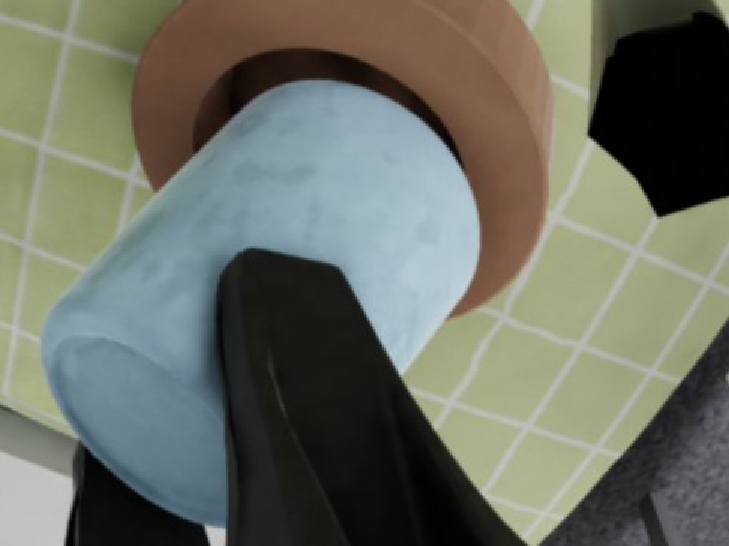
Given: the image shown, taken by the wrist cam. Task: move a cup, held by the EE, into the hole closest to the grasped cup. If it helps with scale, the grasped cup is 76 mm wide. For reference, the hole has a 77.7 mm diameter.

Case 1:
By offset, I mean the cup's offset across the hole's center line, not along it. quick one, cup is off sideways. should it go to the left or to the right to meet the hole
to the left
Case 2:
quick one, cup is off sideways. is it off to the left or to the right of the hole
to the right
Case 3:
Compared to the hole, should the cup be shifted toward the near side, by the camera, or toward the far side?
Toward the near side, 2 mm.
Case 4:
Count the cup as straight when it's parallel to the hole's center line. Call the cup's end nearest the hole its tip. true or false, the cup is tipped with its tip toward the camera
false
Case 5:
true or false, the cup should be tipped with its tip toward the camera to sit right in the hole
true
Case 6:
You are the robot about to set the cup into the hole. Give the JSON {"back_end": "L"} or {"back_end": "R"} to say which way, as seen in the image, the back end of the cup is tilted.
{"back_end": "L"}
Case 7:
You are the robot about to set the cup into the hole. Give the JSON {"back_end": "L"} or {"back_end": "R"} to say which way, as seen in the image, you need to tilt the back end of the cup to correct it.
{"back_end": "R"}
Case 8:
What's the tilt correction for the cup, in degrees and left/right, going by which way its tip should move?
10° left
